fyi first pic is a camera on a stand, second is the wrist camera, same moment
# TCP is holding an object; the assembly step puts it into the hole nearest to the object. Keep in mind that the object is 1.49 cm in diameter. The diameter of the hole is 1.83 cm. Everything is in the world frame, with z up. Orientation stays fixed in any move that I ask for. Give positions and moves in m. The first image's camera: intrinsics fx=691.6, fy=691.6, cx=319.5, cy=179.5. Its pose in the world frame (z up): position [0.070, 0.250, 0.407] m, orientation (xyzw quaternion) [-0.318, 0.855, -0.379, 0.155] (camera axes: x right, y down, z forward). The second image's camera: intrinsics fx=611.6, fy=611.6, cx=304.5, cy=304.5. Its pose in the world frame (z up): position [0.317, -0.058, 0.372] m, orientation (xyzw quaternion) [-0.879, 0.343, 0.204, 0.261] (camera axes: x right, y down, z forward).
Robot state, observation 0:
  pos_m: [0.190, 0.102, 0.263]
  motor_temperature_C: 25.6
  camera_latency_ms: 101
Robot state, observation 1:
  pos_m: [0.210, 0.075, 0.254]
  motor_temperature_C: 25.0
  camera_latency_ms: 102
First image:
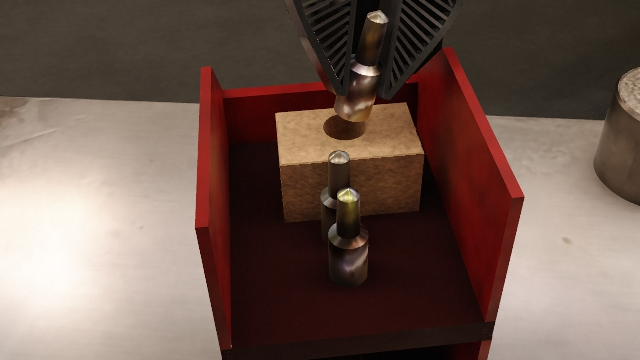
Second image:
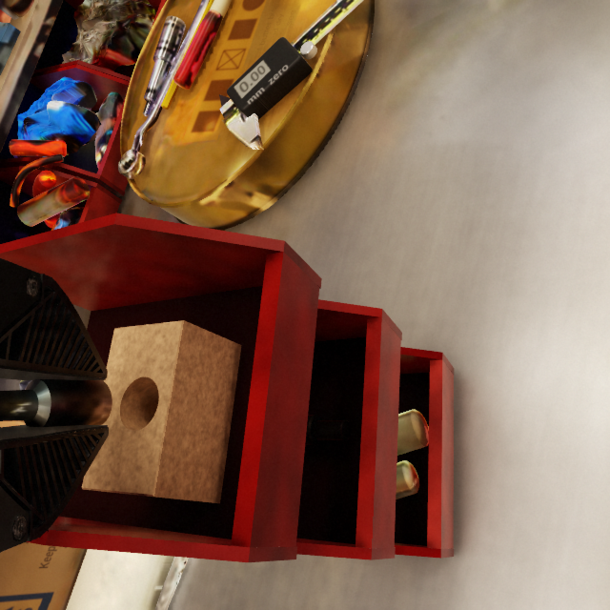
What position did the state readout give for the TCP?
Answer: [0.210, 0.075, 0.254]
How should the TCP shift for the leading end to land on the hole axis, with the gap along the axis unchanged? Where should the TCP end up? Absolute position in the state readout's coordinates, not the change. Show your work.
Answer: Now at [0.210, 0.075, 0.254]
Move by [0.006, -0.002, 0.000]
x: 0.210 + 0.006 = 0.216
y: 0.075 - 0.002 = 0.073
z: 0.254 + 0.000 = 0.254
Answer: [0.216, 0.073, 0.254]
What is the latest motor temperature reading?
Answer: 25.0 C
